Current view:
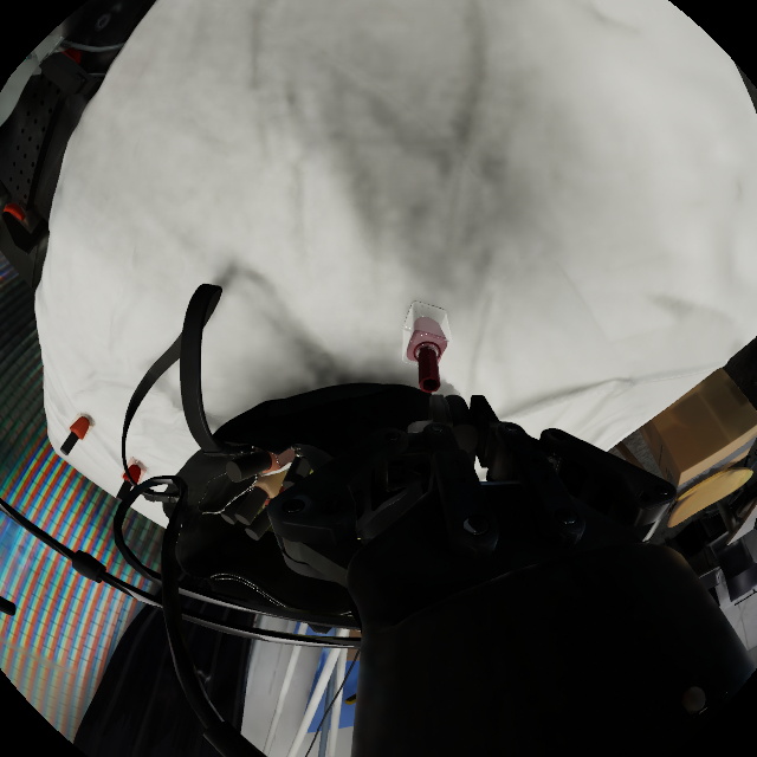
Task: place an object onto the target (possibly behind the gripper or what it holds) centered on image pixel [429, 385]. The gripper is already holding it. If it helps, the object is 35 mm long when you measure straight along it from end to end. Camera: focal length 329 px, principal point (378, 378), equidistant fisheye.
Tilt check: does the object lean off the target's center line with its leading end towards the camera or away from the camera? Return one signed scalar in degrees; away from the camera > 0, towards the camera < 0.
+20

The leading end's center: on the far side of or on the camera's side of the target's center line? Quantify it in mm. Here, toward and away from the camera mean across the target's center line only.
6.2 mm to the far side

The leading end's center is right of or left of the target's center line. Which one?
Right

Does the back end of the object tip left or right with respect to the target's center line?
Right

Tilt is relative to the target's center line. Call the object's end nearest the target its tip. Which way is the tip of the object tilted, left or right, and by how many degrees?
Left, 4 degrees

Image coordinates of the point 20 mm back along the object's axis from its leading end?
(457, 424)

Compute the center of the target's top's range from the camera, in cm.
19.1 cm
